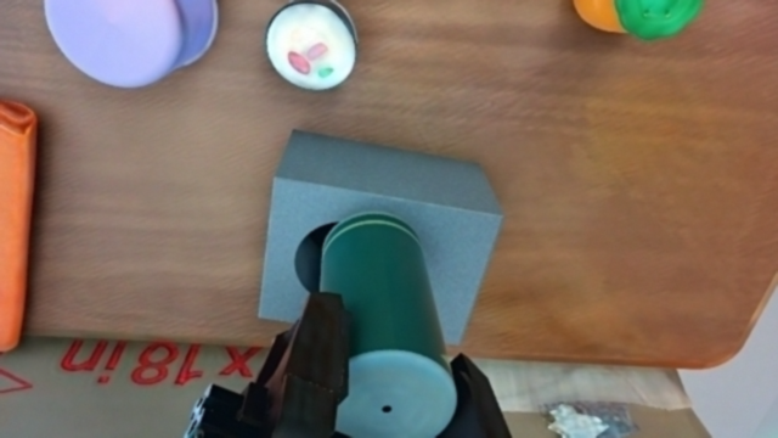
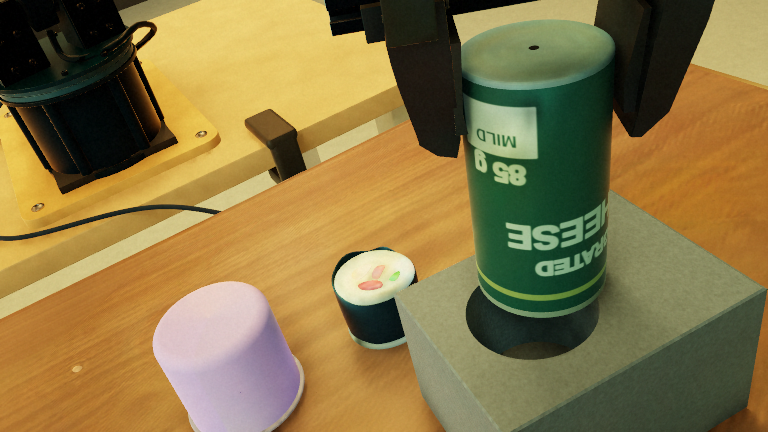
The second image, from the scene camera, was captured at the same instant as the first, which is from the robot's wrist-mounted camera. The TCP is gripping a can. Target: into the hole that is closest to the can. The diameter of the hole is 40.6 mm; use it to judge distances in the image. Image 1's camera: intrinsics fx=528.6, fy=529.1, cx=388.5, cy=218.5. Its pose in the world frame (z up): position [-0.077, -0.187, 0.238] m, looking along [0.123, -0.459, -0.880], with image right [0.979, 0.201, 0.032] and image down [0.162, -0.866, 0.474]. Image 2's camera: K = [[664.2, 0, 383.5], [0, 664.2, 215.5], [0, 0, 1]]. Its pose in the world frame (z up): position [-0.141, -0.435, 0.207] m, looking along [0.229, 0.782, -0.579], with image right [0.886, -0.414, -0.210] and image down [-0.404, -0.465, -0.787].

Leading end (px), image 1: (372,253)
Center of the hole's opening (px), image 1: (344,265)
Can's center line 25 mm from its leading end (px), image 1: (375,292)
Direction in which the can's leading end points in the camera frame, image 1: [-0.07, -0.49, 0.87]
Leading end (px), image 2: (540,274)
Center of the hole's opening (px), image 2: (530,308)
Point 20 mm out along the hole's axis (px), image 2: (525,260)
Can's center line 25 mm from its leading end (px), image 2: (538,212)
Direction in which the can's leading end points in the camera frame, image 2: [0.16, 0.80, 0.58]
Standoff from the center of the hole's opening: 2 mm
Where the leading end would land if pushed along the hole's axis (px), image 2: (540,279)
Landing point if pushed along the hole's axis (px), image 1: (372,251)

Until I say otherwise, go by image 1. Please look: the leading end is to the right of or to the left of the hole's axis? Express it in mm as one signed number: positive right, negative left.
+11

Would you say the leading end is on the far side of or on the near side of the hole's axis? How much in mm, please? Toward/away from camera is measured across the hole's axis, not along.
7 mm to the near side

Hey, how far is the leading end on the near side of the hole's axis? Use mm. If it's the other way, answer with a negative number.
+7

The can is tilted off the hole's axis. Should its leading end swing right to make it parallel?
Yes

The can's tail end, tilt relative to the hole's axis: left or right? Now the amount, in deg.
2° right

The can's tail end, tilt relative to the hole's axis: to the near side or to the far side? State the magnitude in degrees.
1° to the far side

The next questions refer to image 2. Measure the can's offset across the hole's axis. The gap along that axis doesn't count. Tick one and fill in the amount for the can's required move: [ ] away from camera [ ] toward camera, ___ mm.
Toward camera, 13 mm

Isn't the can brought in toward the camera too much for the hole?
No
